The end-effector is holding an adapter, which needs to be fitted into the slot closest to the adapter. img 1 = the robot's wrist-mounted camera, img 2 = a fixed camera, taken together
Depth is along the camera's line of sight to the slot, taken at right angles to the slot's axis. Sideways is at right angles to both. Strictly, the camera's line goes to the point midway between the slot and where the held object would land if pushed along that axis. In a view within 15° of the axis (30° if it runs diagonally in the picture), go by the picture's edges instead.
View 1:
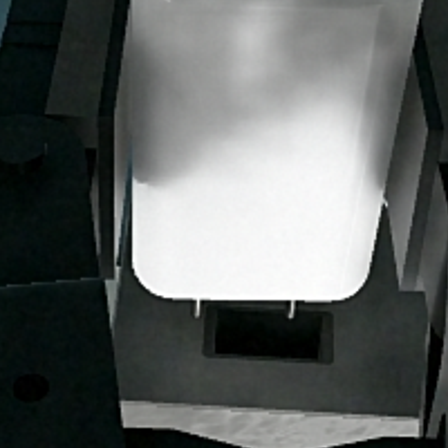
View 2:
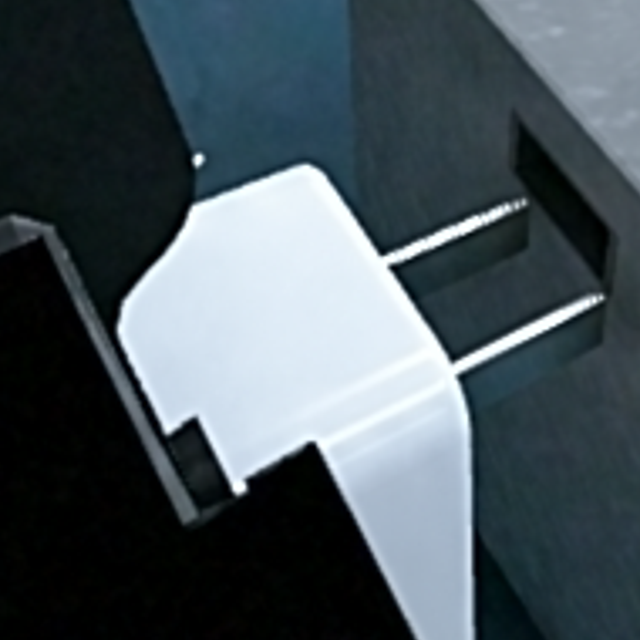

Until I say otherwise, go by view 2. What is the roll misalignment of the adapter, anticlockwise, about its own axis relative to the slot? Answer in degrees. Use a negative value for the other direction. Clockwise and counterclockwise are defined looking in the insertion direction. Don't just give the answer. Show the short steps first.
Across its leading end, its midline runs from (523,216) to (607,321)
Matched to the slot, that would run from (523,212) to (607,324)
So it's rolled about 4° anticlockwise
Answer: 4
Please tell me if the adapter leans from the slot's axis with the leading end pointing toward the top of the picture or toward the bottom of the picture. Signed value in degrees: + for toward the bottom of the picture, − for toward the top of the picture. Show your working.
Leading end at (564,266)
20 mm back along its center line: (339,374)
If it were straight, that would be at (341,378)
The difference has a component of 4.1 px toward the top of the picture
At about 12.85 px/mm, that's 4.1 / 12.85 = 0.3 mm
Its tail end leans asin(0.3 / 20) = 1° that way, so its leading end points toward the bottom of the picture
Answer: 1
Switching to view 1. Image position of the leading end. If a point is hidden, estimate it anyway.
(242,300)
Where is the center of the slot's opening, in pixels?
(268,334)
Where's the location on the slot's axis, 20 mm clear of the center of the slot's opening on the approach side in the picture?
(276,242)
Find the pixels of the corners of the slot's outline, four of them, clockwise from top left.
(215,308), (323,315), (323,360), (212,353)
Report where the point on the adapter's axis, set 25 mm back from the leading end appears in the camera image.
(253,181)
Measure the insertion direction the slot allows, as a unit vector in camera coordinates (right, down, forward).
[-0.03, 0.74, 0.67]
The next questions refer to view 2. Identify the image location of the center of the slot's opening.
(560,200)
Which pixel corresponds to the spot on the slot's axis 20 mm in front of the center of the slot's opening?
(338,303)
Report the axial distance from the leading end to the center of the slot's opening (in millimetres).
1.6
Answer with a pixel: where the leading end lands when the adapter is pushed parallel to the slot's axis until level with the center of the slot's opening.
(579,259)
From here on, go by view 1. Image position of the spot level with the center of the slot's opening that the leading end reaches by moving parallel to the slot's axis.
(242,307)
